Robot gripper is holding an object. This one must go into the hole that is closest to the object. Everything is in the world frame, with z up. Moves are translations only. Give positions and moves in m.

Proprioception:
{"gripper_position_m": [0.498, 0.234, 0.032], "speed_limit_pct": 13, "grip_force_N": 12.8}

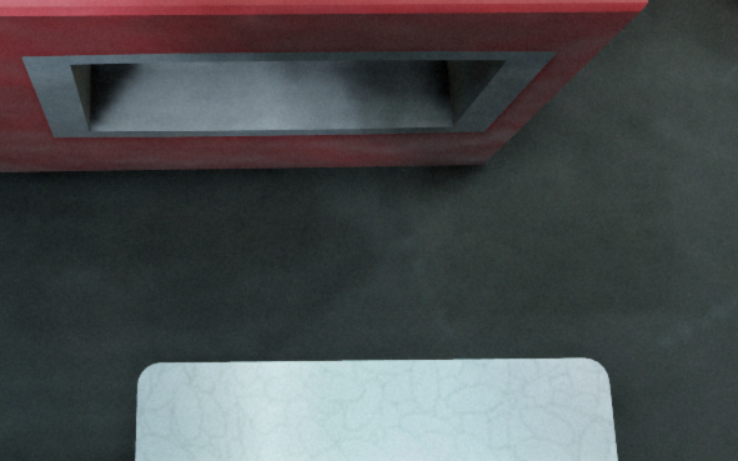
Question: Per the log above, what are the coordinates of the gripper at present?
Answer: [0.498, 0.234, 0.032]
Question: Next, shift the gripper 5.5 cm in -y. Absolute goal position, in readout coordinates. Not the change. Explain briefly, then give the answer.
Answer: Now at [0.498, 0.234, 0.032]
Move by [0.000, -0.055, 0.000]
x: 0.498 + 0.000 = 0.498
y: 0.234 - 0.055 = 0.179
z: 0.032 + 0.000 = 0.032
Answer: [0.498, 0.179, 0.032]
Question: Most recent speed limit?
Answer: 13%
